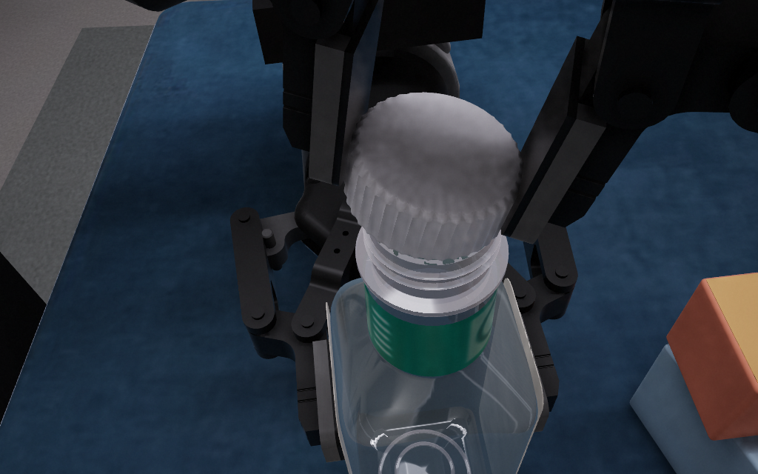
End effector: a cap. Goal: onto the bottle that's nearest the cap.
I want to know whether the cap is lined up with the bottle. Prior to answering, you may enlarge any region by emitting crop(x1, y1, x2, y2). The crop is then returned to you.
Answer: crop(270, 30, 560, 320)
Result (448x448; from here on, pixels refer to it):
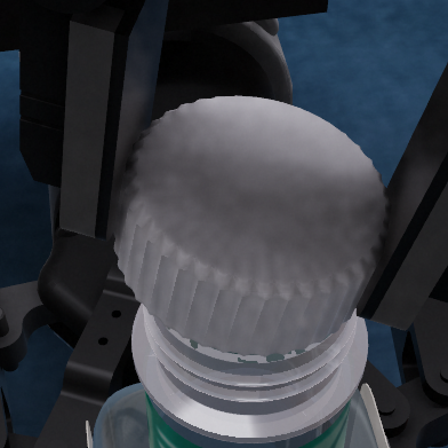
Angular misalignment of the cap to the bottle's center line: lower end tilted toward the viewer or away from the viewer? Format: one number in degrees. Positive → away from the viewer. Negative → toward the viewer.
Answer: 1
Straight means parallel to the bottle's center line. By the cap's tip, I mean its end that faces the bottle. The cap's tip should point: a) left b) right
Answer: b
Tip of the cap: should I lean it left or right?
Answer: Right.
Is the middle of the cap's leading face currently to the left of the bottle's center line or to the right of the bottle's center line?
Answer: left
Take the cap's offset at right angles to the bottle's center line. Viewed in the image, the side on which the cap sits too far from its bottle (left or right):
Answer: Left
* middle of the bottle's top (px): (250, 278)
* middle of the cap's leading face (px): (240, 250)
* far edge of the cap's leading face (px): (242, 159)
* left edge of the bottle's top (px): (147, 277)
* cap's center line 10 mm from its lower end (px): (255, 203)
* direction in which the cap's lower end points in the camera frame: [-0.15, 0.58, 0.80]
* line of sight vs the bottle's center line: 40°
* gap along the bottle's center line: 5.8 mm
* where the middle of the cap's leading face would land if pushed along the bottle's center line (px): (240, 276)
